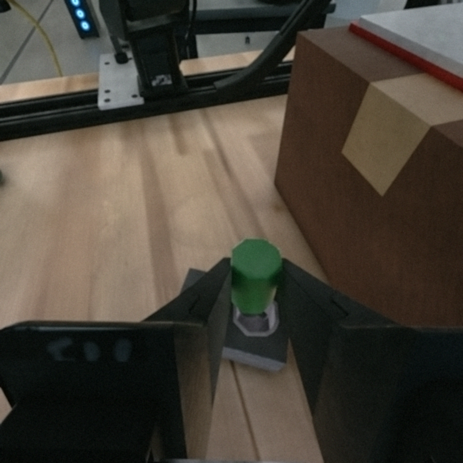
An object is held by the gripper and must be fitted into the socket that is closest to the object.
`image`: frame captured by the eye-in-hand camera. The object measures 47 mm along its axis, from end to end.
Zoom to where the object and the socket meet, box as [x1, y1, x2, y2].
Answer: [190, 220, 330, 360]
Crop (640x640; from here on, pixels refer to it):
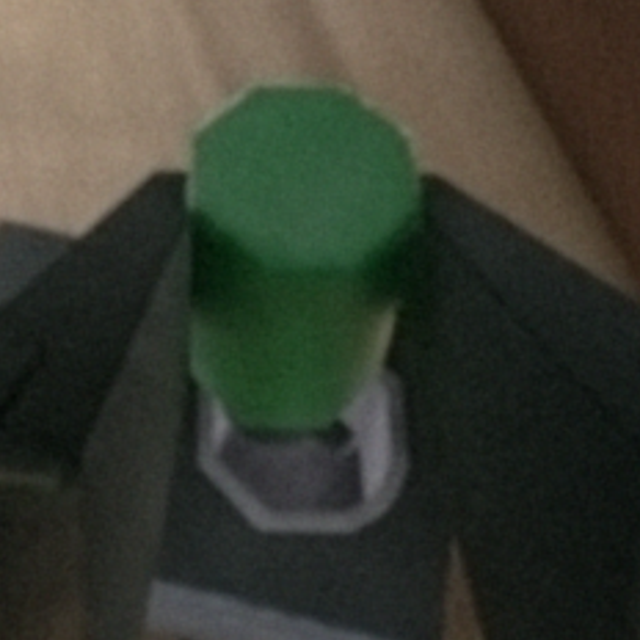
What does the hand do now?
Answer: Tilt the object's upper end 6° nearer to the camera, pivoting on its lower end. Shift the object 3.5 mm to the right and 1.4 mm nearer to the camera. Then guide it straight in.
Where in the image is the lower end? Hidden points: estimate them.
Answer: (275,395)
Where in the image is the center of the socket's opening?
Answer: (301,421)
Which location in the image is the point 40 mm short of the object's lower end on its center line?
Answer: (298,210)
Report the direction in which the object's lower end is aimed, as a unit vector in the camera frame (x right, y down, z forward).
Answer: [0.00, 0.66, 0.75]
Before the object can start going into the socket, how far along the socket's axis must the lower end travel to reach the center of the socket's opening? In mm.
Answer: 3.3 mm
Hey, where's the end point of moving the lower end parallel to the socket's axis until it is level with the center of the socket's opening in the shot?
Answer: (274,404)
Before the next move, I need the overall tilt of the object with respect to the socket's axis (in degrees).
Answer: 6°
